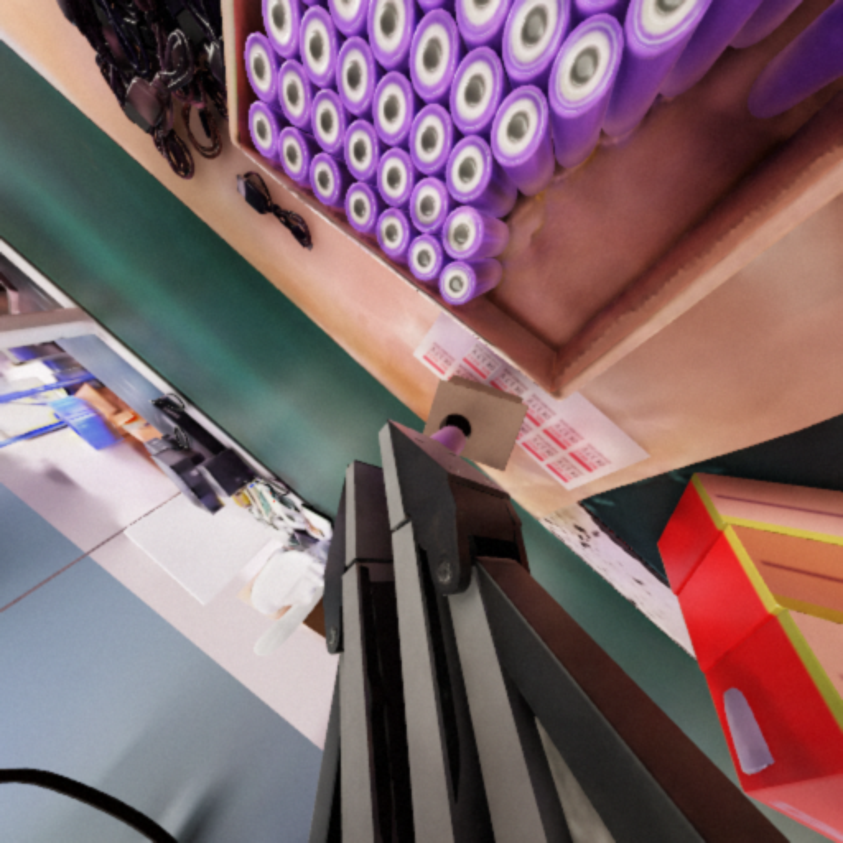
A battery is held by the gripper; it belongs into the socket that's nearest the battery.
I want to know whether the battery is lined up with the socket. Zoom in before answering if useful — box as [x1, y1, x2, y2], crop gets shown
[370, 340, 540, 510]
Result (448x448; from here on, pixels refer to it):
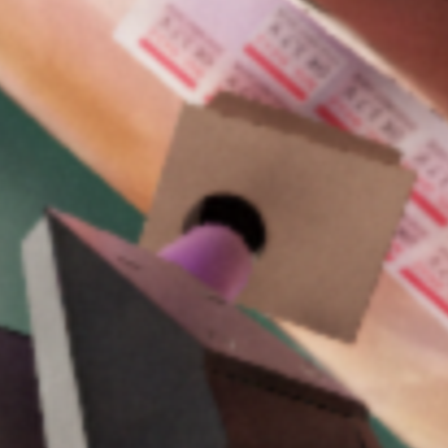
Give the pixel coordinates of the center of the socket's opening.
(223, 235)
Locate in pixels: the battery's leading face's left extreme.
(178, 257)
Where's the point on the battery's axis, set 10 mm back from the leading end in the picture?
(202, 272)
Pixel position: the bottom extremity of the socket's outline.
(222, 277)
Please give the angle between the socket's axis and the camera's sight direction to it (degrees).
11
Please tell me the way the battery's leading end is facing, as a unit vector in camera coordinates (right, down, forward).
[0.39, -0.19, 0.90]
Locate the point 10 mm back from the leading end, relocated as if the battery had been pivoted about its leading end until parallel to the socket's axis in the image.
(209, 268)
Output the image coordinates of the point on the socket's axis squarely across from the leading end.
(215, 243)
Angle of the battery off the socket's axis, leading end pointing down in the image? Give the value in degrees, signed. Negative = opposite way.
-5
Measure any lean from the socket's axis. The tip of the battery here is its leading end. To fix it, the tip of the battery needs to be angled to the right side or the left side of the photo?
It needs to be angled to the left side.
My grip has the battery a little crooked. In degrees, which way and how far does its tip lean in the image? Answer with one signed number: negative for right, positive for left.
-9°
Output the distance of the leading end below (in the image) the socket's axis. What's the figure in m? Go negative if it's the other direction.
0.0041
